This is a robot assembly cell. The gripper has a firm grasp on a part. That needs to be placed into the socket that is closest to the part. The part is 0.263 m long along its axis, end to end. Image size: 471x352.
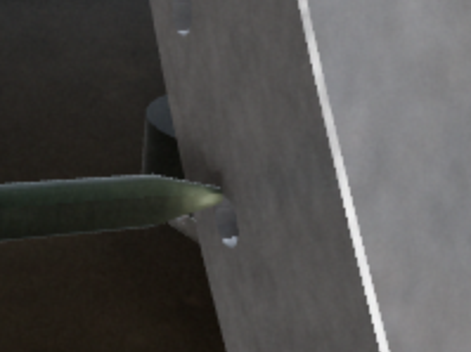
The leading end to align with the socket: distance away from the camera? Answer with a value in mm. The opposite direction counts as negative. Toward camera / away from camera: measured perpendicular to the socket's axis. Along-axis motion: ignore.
5
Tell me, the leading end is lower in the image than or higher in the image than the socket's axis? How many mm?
3 mm higher
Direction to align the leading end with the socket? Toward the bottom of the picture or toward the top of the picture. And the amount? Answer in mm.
3 mm down
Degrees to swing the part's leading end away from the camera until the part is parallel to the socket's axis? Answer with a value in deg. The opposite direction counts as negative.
-7.8
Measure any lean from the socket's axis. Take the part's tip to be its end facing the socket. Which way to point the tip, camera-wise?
Toward the camera.
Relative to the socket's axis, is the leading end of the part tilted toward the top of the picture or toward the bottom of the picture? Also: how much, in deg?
5.7° down
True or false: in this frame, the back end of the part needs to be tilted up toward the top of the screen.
False
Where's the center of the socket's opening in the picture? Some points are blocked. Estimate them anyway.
(226, 221)
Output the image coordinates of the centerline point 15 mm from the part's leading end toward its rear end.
(105, 204)
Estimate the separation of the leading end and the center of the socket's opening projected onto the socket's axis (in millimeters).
3
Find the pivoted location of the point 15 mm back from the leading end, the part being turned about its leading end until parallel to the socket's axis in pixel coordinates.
(101, 219)
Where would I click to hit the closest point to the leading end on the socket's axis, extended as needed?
(206, 225)
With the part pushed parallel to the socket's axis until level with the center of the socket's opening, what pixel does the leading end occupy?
(239, 191)
